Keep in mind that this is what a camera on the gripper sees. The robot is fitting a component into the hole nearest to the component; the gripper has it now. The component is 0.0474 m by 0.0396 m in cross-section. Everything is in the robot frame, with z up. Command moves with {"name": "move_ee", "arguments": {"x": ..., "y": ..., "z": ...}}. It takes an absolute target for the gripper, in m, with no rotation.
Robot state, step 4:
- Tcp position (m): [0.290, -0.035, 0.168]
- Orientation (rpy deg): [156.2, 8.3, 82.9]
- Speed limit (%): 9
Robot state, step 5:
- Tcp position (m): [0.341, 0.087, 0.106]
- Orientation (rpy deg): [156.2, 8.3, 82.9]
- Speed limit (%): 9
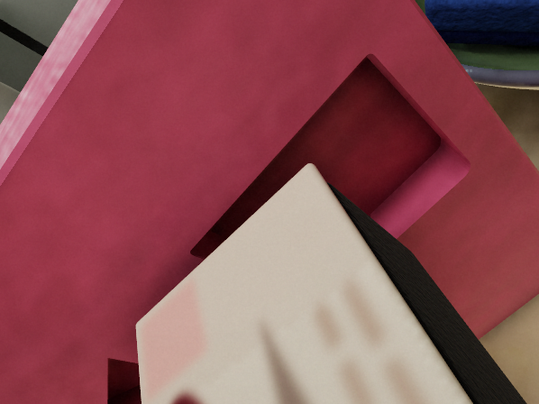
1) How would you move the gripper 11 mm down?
{"name": "move_ee", "arguments": {"x": 0.341, "y": 0.087, "z": 0.095}}
